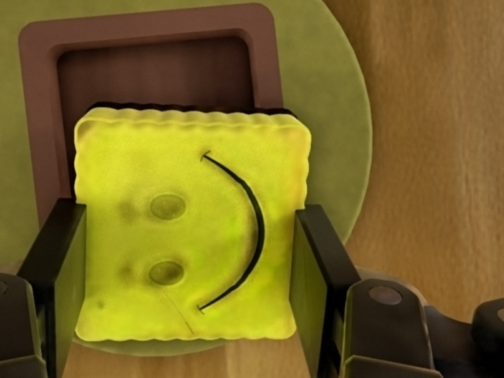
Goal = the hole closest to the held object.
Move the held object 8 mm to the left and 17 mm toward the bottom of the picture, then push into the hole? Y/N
No. That move goes the wrong way. Tilt the held object's back end 11° toward the top of the picture, pivoting on its leading end. Roll it 8° anticlockwise, as seen from its back end. Move the held object 8 mm to the left and 17 mm toward the top of the picture. Then push it straight in.
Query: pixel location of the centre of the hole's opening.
(160, 139)
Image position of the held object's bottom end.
(191, 206)
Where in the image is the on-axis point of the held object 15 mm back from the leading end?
(191, 226)
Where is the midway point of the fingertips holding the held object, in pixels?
(190, 237)
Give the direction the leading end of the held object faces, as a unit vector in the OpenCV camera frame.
[-0.11, -0.19, 0.97]
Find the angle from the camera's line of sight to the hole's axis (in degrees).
3°
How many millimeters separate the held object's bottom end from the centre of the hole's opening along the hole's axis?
Hard to tell from nearly end-on: probably 0 to 17 mm. A side view would settle it.
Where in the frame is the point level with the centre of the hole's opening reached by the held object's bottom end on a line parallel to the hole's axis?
(190, 202)
